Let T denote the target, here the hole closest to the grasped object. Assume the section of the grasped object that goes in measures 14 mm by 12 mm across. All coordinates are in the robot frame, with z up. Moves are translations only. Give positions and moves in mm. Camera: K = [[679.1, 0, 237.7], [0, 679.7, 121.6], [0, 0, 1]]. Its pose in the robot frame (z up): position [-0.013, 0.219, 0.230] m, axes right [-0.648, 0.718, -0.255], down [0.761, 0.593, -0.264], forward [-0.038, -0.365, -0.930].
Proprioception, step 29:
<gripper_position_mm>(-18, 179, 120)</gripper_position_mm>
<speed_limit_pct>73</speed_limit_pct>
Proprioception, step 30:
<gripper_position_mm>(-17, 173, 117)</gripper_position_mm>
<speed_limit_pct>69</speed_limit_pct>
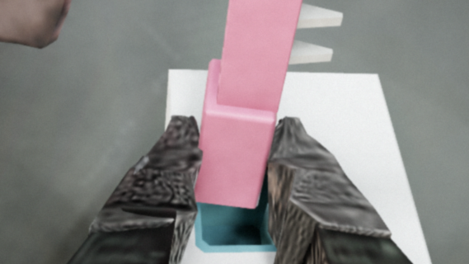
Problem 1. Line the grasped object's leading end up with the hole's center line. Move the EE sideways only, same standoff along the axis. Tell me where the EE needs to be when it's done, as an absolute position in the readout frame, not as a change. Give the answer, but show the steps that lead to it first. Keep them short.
Now at (-17, 173, 117)
Move by (0, 4, 0)
x: -17 + 0 = -17
y: 173 + 4 = 177
z: 117 + 0 = 117
Answer: (-17, 177, 117)
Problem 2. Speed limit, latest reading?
69%
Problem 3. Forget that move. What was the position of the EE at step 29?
(-18, 179, 120)
